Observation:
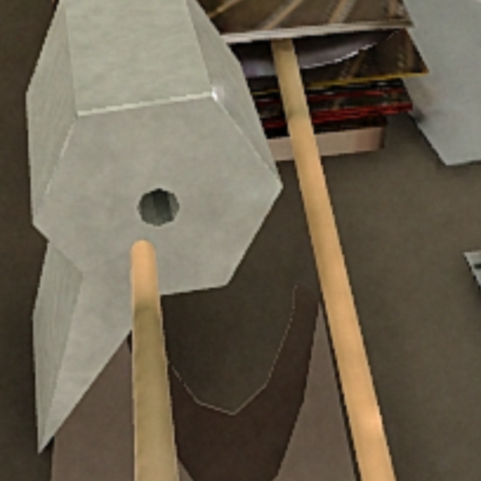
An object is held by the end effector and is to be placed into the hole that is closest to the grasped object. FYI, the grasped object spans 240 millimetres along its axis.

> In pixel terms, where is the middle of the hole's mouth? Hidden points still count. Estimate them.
(158, 207)
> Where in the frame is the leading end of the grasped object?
(142, 246)
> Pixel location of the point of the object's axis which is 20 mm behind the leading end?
(148, 342)
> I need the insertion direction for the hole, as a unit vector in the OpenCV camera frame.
[-0.13, -0.75, 0.65]
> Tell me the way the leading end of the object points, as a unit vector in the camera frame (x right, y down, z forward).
[-0.07, -0.75, 0.66]
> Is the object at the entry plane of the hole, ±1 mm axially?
no
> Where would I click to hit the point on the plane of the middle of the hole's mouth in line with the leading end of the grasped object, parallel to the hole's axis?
(131, 181)
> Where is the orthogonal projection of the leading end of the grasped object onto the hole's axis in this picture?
(171, 272)
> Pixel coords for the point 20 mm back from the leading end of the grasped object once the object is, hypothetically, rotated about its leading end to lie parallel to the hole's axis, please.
(158, 342)
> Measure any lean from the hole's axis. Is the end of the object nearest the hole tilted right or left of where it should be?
right
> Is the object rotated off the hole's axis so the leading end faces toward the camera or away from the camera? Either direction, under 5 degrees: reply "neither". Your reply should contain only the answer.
neither
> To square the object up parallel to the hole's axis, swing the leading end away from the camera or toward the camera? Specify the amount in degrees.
0.6 degrees toward
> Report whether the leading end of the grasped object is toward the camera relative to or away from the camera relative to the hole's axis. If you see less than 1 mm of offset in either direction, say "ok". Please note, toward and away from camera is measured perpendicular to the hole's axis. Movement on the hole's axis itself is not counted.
toward
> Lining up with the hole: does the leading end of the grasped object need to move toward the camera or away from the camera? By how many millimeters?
5.1 mm away
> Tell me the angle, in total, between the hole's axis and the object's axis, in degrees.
3.6
